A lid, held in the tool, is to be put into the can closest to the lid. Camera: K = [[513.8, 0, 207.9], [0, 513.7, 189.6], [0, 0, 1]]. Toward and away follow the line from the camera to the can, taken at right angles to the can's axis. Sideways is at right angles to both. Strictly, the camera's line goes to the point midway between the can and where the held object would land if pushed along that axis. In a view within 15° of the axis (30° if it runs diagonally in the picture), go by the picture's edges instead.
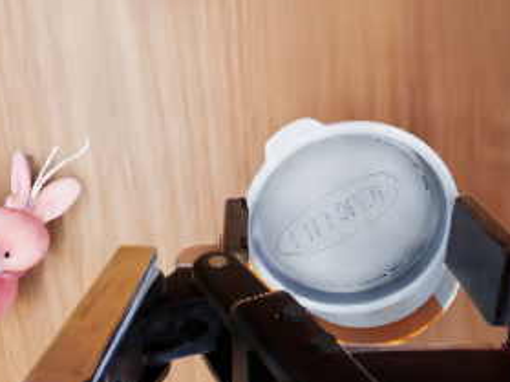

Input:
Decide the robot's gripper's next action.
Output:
Tilt the lid's rear end 7.7° to the near side, pivoting on its leading end. Move the lid 25.1 mm to the far side. Then push it straight in.
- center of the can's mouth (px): (367, 267)
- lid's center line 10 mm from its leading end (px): (348, 227)
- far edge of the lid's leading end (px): (374, 285)
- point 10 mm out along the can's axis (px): (373, 280)
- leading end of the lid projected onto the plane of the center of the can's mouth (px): (339, 205)
